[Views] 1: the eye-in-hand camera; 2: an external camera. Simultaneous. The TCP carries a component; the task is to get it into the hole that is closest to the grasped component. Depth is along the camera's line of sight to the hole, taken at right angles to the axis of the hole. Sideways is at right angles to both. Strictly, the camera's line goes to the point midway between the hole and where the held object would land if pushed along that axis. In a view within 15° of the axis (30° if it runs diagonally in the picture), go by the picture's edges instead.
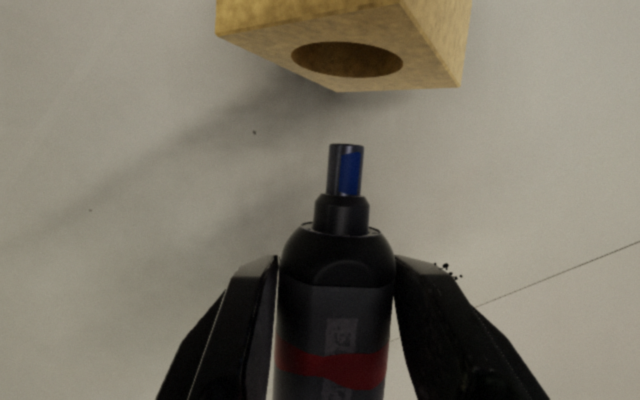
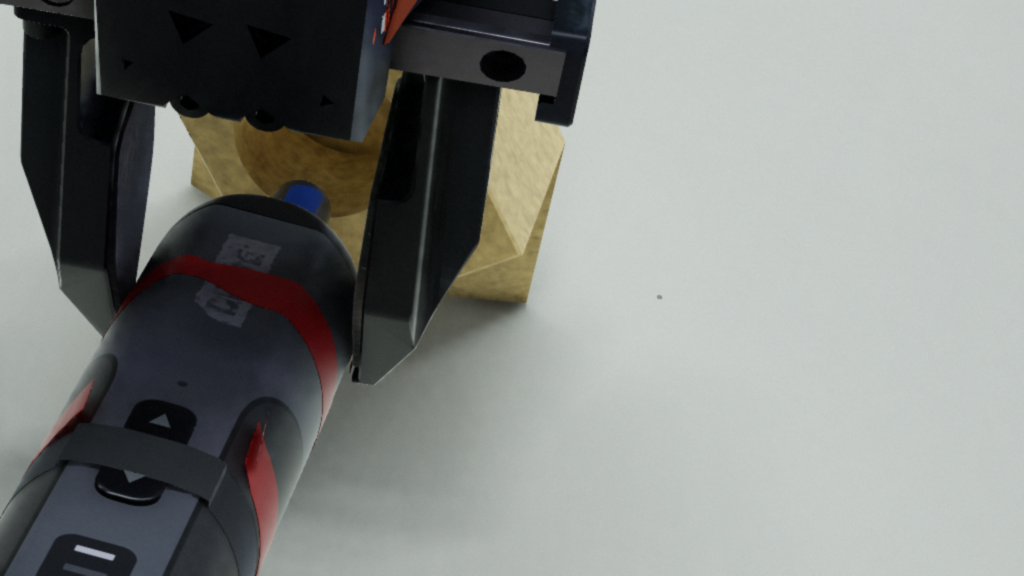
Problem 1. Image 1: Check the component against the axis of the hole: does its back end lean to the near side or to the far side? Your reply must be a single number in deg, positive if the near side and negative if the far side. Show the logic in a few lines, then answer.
If it were straight, the component would be seen about 87° from end-on
It's seen about 87° from end-on
Its back end leans 87 - 87 = 0°
Answer: 0
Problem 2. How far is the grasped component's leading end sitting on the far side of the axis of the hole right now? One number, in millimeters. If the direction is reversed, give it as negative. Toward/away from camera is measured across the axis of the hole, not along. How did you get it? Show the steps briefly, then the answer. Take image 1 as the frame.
Image 1: leading end at (346, 144), hole at (346, 62)
Image 2: leading end at (301, 207), hole at (318, 138)
Let g be the gap along the axis, d the offset away from image 1's camera, and s the offset to the right in image 1
s ≈ 2.3 mm
In image 1 it looks 21.8 mm out along the axis: 0.96 g + 0.28 d = 21.8
In image 2 it looks 11.4 mm out along the axis: 0.46 g + 0.8 d - 0.37 s = 11.4
Solving: g = 21.9 mm, d = 2.7 mm
Answer: +2.7
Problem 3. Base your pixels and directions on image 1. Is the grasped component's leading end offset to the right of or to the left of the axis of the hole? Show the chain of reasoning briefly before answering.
Leading end at (346, 144), hole at (346, 62)
Gap along the axis ≈ 22.1 mm
Pushed straight in, it lands at (354, 65)
Its miss has a component of 8.3 px right
Scale that way ≈ 3.6 px/mm
Offset = 8.3 / 3.6 = 2.3 mm
Answer: Right
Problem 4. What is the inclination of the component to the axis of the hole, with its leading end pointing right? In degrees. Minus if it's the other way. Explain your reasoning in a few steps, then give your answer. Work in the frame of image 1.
Leading end at (346, 144)
50 mm back along its center line: (333, 309)
If it were straight, that would be at (330, 308)
The difference has a component of 2.7 px right
At about 3.26 px/mm, that's 2.7 / 3.26 = 0.8 mm
Its back end leans asin(0.8 / 50) = 1° that way, so its leading end points left
Answer: -1
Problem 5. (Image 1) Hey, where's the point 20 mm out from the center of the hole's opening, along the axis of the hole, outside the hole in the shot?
(339, 136)
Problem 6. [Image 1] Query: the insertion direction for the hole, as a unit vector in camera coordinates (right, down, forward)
[0.09, -0.99, -0.12]
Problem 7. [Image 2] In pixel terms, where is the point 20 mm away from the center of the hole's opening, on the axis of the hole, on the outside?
(291, 187)
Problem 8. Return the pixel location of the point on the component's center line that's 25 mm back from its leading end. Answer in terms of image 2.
(267, 273)
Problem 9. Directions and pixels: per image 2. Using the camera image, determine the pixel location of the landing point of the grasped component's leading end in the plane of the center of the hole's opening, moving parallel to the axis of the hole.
(331, 153)
